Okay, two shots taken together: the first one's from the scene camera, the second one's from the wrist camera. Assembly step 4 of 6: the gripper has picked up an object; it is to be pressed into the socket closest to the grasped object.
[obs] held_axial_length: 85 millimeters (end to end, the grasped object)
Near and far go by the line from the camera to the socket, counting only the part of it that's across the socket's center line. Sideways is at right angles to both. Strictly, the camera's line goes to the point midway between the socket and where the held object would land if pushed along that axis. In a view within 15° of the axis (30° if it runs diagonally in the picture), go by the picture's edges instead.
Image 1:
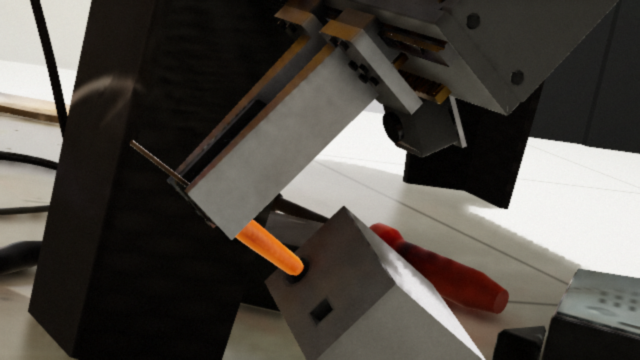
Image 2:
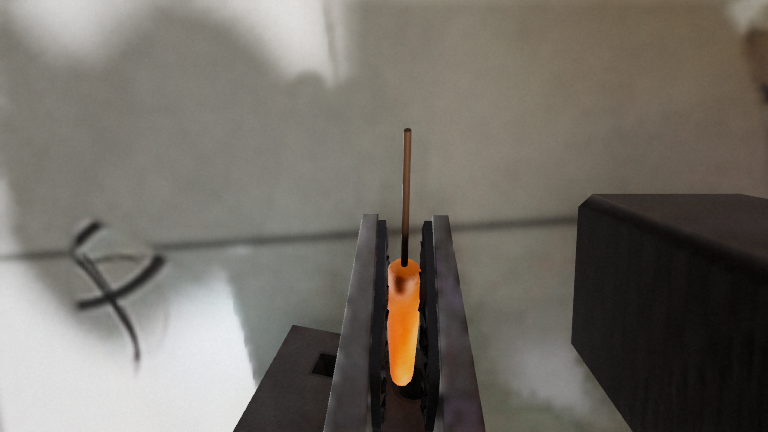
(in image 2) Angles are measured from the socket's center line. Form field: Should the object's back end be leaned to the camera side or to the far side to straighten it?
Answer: The back end should be leaned 2° to the camera side.
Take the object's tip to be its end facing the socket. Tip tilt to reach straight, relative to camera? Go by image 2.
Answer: 2° away from the camera.
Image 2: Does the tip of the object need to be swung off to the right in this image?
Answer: Yes.
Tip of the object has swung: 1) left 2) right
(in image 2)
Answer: 1
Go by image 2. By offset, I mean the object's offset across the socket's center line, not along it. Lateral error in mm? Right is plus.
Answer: -4.0 mm
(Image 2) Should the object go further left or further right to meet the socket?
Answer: right
